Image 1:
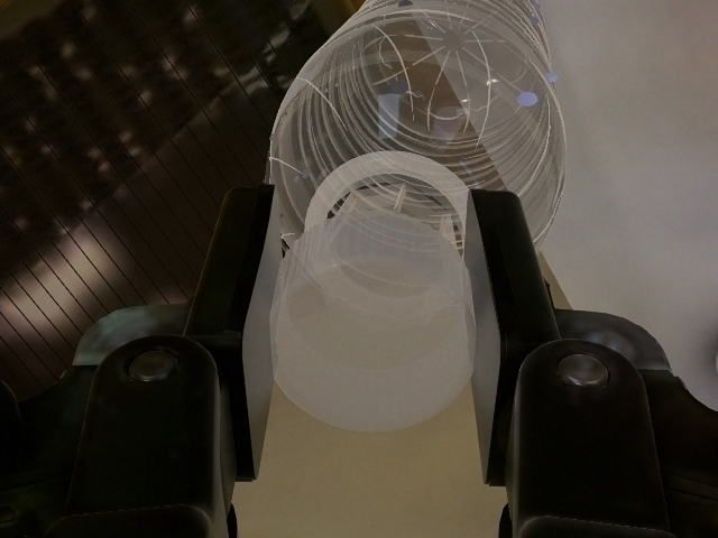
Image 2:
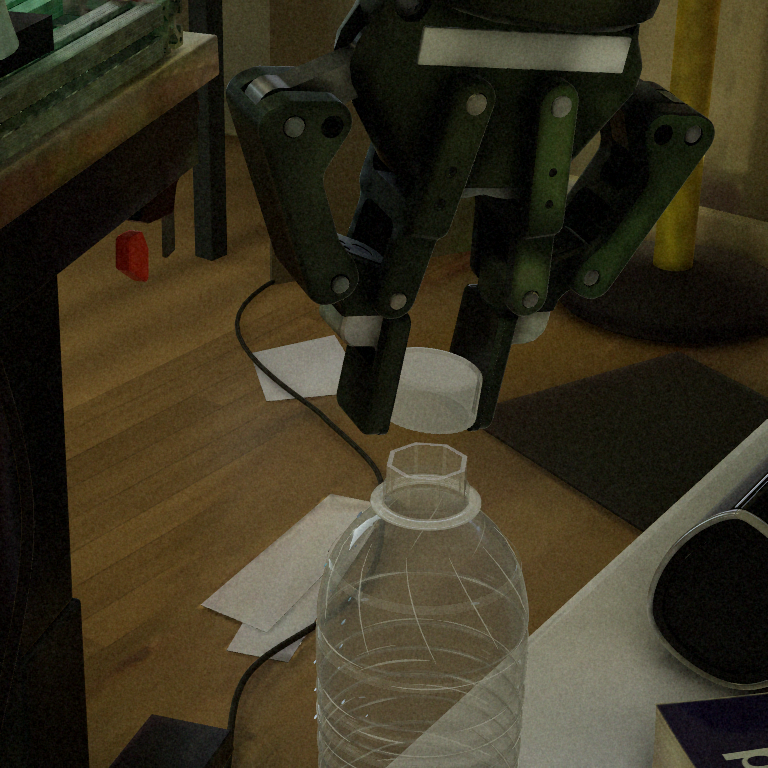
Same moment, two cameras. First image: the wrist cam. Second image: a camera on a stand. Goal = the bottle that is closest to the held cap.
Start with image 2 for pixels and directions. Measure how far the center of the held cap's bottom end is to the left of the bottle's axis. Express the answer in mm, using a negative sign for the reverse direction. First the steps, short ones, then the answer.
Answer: Leading end at (425, 410), bottle at (427, 460)
Gap along the axis ≈ 14.7 mm
Pushed straight on, it lands at (423, 456)
Its miss has a component of 3.4 px left
Scale that way ≈ 3.5 px/mm
Offset = 3.4 / 3.5 = 1.0 mm
Answer: +1.0
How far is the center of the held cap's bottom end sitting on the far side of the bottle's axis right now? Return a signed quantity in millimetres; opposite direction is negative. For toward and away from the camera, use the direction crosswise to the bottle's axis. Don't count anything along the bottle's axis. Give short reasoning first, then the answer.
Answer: Image 2: leading end at (425, 410), bottle at (427, 460)
Image 1: leading end at (372, 298), bottle at (383, 271)
Let g be the gap along the axis, d the offset away from image 2's camera, and s the offset to the right in image 2
s ≈ -1.0 mm
In image 2 it looks 14.3 mm out along the axis: 0.89 g + 0.46 d = 14.3
In image 1 it looks 4.3 mm out along the axis: 0.46 g - 0.87 d + 0.2 s = 4.3
Solving: g = 14.7 mm, d = 2.6 mm
Answer: +2.6
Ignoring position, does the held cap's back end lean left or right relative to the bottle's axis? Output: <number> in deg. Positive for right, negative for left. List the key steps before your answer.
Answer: Leading end at (425, 410)
10 mm back along its center line: (430, 378)
If it were straight, that would be at (426, 378)
The difference has a component of 4.9 px right
At about 3.56 px/mm, that's 4.9 / 3.56 = 1.4 mm
Its back end leans asin(1.4 / 10) = 8° that way, so its leading end points left
Answer: +8
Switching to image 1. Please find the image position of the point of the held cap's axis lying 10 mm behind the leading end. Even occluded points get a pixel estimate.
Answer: (371, 337)
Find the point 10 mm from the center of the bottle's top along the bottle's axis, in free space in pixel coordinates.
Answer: (375, 300)
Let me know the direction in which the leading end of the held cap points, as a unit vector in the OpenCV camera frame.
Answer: [0.04, -0.49, 0.87]
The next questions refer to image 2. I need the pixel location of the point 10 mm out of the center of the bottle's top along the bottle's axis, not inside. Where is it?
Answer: (428, 429)
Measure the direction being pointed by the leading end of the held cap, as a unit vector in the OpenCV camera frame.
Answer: [-0.15, 0.89, 0.42]
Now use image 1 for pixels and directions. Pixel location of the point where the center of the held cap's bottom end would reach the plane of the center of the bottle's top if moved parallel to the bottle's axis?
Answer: (386, 255)
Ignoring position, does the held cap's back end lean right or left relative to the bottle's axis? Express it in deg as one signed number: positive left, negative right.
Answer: -8
